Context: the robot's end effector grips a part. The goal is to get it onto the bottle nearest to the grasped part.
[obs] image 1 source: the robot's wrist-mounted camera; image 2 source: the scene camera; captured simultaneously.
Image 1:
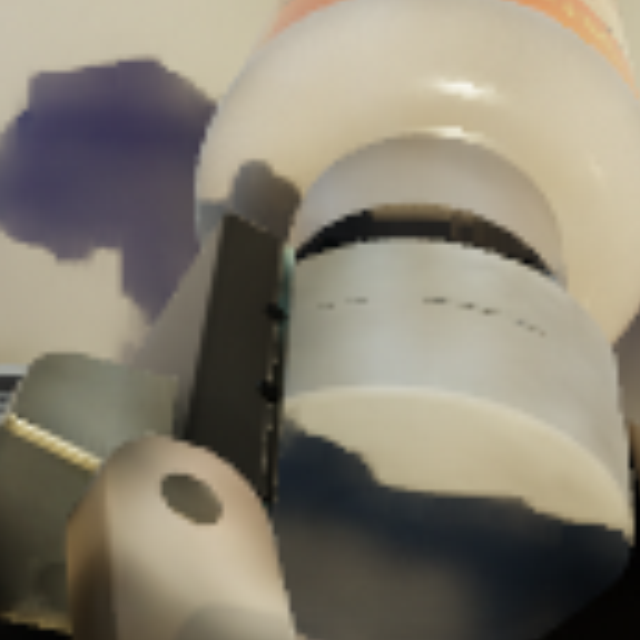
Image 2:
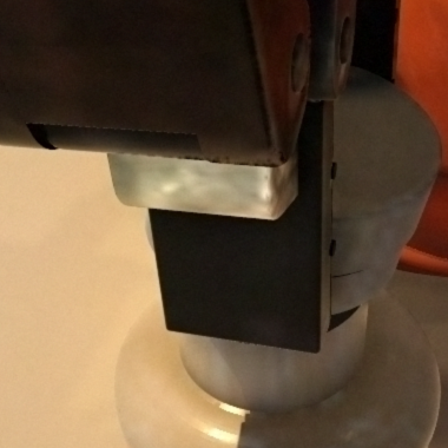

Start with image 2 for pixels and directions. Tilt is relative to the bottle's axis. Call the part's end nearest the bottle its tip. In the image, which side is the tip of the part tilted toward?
Left
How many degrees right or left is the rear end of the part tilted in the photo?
11° right.
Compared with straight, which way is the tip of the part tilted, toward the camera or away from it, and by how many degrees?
Toward the camera, 2°
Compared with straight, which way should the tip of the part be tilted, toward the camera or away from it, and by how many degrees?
Away from the camera, 2°
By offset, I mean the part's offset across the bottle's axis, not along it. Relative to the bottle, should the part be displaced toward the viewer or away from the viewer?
Toward the viewer
